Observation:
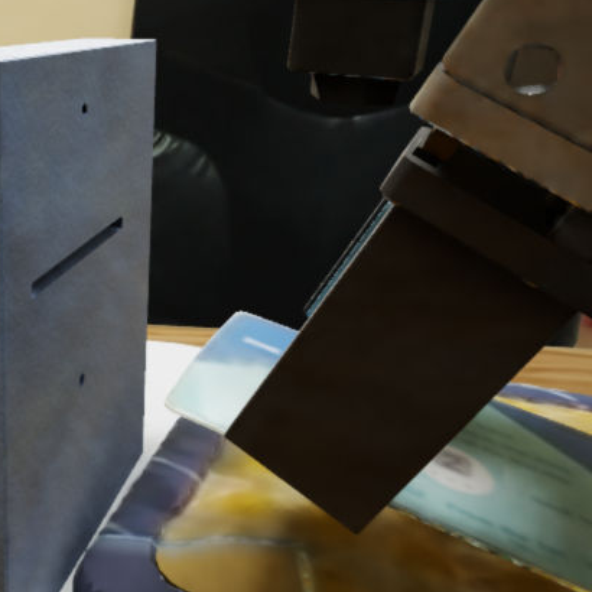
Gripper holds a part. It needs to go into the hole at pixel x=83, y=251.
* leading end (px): x=200, y=350
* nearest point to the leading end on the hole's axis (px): x=204, y=266

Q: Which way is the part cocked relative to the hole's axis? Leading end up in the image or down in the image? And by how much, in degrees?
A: up, 12 degrees
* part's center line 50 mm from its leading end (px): x=407, y=432

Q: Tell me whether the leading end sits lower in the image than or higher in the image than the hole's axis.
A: lower

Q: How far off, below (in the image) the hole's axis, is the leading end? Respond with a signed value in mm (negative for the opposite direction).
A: 20.7

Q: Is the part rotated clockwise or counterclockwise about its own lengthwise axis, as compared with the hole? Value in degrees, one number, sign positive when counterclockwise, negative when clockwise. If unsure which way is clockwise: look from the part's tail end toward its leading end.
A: 1

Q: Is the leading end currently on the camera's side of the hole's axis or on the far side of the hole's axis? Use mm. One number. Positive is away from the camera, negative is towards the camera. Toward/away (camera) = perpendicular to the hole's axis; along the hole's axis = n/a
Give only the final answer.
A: 8.3
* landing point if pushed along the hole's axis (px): x=82, y=330

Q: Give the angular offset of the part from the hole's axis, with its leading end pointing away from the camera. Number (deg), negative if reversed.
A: 0
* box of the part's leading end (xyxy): [159, 312, 232, 399]
